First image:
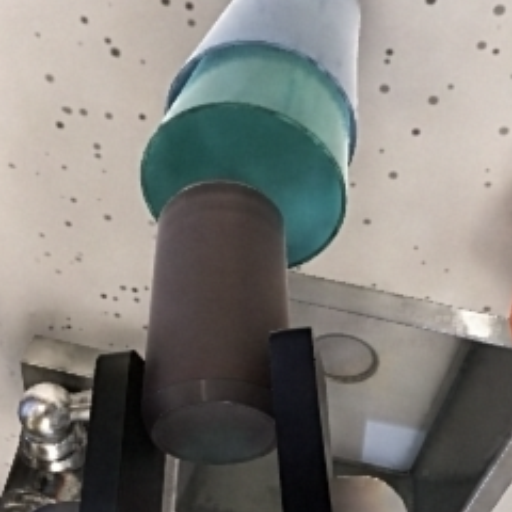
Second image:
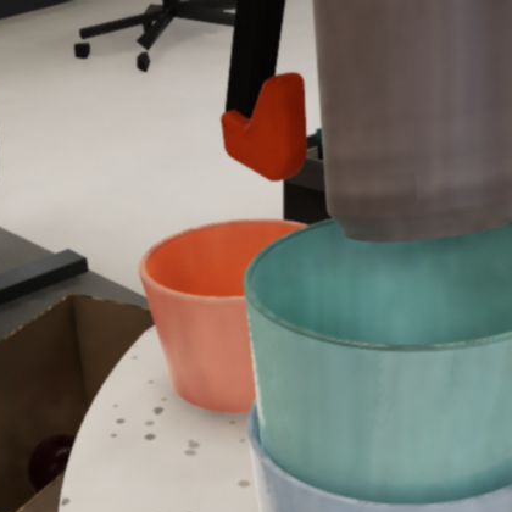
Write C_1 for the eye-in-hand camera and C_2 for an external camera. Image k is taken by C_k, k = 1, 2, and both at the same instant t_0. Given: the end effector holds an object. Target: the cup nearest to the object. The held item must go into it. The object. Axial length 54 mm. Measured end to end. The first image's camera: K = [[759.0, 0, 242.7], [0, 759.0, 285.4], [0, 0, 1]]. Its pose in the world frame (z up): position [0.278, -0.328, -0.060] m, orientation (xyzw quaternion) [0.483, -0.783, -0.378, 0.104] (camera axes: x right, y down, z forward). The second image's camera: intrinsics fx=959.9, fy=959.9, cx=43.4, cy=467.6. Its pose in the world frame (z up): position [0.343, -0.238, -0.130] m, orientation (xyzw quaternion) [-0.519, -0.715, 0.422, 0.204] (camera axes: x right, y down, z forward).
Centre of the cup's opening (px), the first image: (241, 194)
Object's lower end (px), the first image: (221, 216)
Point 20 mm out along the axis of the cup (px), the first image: (221, 252)
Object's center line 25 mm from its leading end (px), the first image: (219, 306)
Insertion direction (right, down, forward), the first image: [0.20, -0.69, 0.69]
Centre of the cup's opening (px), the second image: (407, 271)
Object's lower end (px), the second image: (430, 223)
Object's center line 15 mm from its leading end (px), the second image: (426, 113)
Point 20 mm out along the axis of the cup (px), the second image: (416, 136)
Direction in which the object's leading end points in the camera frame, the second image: [0.18, 0.92, 0.36]
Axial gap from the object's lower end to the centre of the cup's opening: 7.9 mm
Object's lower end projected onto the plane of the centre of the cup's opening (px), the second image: (425, 274)
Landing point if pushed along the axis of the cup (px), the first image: (229, 195)
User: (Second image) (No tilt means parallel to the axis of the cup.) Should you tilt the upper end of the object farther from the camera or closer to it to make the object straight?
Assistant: closer
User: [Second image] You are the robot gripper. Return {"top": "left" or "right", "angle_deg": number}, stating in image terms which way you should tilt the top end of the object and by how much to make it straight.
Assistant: {"top": "right", "angle_deg": 6}
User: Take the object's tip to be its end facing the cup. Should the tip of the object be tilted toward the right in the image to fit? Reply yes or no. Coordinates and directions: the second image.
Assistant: no
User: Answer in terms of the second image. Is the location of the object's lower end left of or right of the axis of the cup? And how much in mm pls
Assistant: 2.7 mm right
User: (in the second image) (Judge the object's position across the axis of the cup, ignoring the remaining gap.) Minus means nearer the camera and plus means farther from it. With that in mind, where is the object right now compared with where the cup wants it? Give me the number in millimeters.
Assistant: -1.1 mm
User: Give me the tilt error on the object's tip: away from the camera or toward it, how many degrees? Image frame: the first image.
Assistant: Toward the camera, 3°
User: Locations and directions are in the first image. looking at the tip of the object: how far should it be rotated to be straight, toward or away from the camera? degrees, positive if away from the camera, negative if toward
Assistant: +3°
